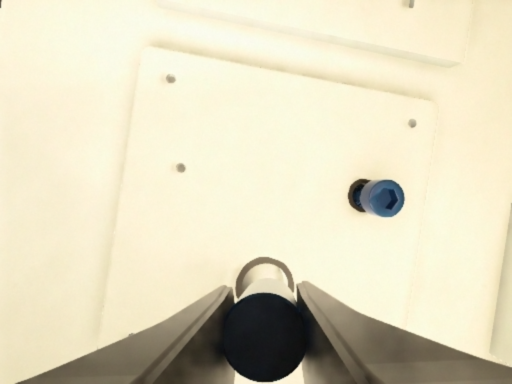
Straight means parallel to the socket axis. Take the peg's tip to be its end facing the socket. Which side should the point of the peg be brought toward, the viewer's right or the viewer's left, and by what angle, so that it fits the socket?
The viewer's left, 12°

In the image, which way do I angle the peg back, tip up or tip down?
Tip up

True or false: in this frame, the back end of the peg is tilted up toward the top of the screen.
True

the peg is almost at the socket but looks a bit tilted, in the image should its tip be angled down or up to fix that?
its tip should be angled up.

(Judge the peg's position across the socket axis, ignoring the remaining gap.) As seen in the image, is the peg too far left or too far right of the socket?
Too far left

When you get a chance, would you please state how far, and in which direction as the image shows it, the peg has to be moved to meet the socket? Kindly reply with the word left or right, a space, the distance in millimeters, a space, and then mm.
right 5.0 mm

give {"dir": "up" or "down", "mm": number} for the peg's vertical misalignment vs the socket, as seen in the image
{"dir": "up", "mm": 2.2}

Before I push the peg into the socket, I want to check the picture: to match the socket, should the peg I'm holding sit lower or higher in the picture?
lower
